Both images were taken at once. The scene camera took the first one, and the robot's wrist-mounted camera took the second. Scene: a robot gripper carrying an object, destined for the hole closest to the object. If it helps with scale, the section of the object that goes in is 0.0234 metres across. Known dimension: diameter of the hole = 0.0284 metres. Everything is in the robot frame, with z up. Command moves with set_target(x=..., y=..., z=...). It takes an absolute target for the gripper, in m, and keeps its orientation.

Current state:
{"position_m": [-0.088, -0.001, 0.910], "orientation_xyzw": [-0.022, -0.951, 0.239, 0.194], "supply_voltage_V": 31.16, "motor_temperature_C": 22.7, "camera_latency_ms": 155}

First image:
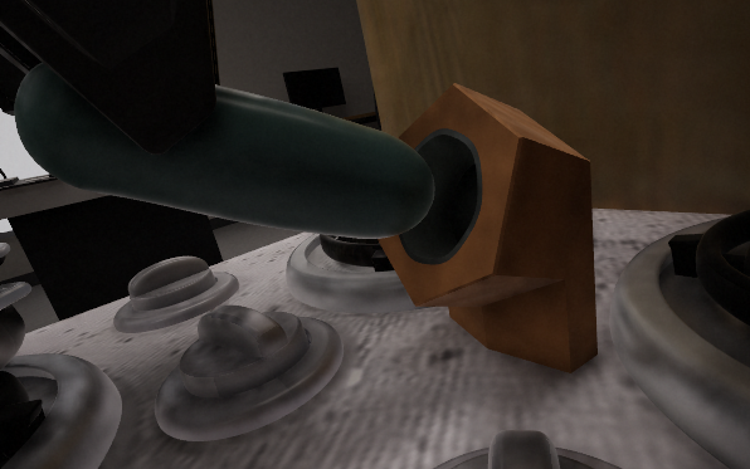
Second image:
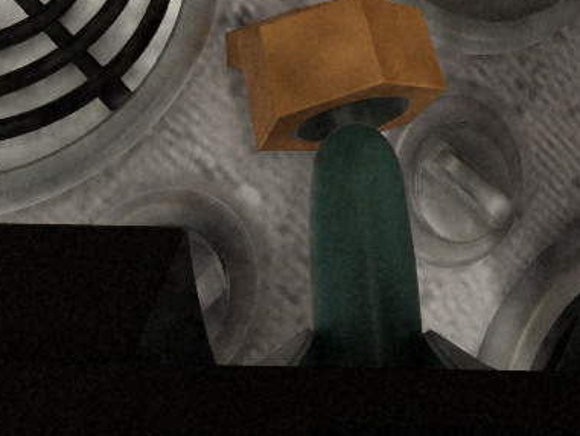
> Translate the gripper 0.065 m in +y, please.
set_target(x=-0.088, y=0.064, z=0.910)
